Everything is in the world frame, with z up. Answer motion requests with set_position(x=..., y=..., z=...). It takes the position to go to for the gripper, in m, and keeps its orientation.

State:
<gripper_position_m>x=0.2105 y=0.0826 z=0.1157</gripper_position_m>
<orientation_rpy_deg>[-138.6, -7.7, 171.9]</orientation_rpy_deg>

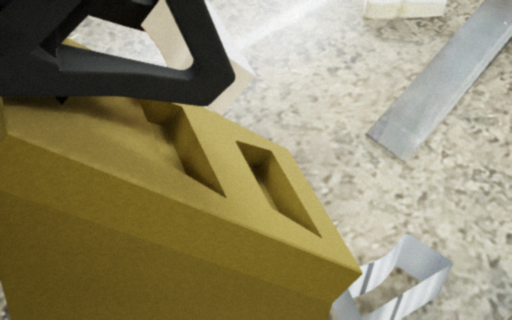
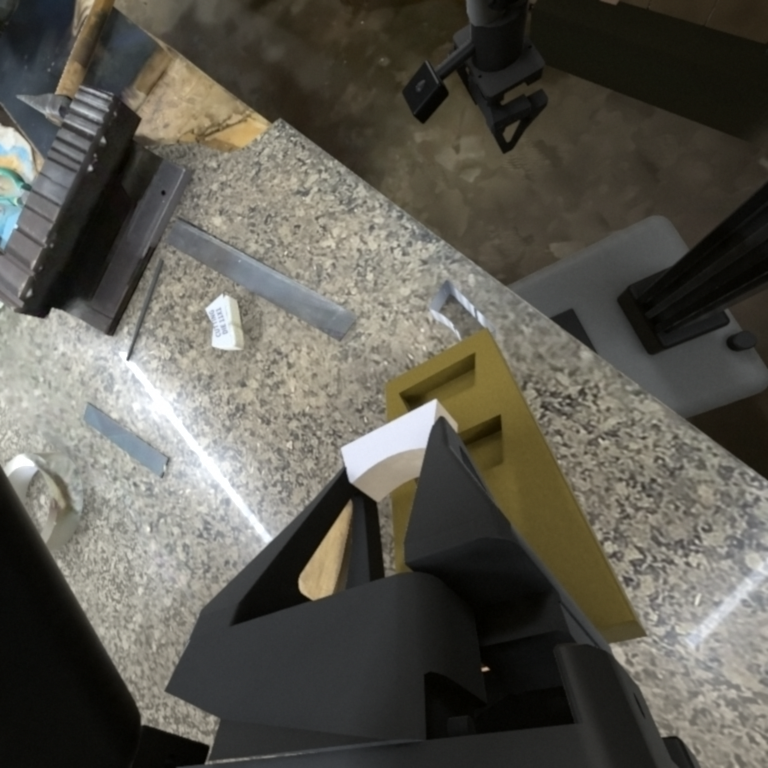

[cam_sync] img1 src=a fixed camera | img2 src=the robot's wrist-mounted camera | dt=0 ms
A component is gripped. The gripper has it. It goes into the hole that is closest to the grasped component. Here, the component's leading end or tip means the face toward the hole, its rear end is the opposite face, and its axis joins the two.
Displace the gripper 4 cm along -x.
set_position(x=0.1705, y=0.0826, z=0.1157)
